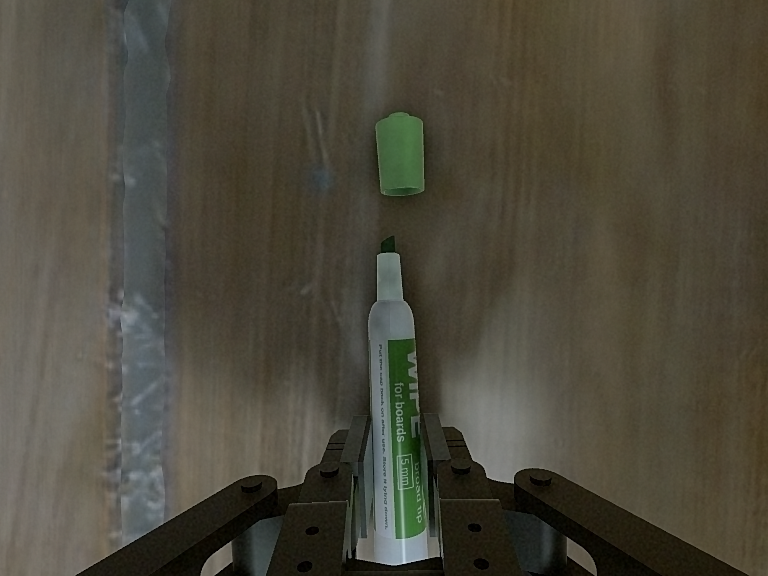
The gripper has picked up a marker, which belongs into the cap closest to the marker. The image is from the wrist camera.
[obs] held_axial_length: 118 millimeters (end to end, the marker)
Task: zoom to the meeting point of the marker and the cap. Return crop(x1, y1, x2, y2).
crop(290, 120, 490, 320)
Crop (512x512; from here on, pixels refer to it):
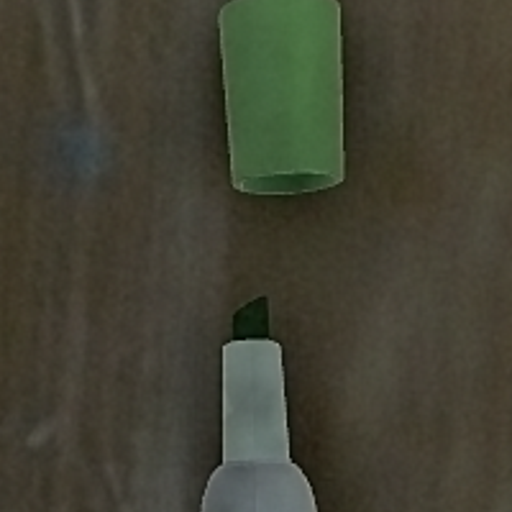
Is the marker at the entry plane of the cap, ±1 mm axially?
no
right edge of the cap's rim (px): [336, 180]
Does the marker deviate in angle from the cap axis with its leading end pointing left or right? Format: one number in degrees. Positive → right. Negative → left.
1
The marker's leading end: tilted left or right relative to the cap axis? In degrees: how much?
right, 1°
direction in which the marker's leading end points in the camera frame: [-0.04, -1.00, 0.06]
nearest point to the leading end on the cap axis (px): [294, 295]
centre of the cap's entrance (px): [288, 183]
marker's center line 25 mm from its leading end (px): [263, 476]
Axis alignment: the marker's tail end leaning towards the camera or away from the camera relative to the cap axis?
towards
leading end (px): [255, 295]
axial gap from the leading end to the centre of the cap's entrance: 15.8 mm
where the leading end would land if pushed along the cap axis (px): [249, 182]
